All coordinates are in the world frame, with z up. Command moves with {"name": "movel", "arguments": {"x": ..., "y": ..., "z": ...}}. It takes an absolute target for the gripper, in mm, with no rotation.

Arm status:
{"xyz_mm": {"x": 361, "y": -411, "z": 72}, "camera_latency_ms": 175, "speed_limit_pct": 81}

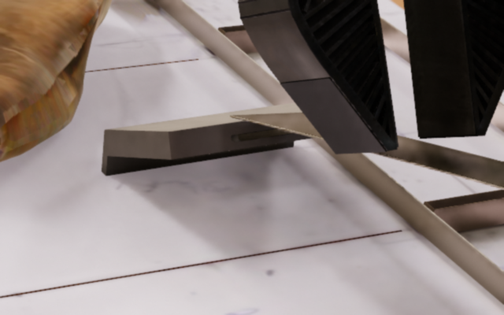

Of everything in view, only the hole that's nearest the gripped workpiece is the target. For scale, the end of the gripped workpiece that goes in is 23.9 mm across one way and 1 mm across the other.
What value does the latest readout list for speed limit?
81%

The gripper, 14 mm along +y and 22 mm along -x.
{"name": "movel", "arguments": {"x": 339, "y": -397, "z": 72}}
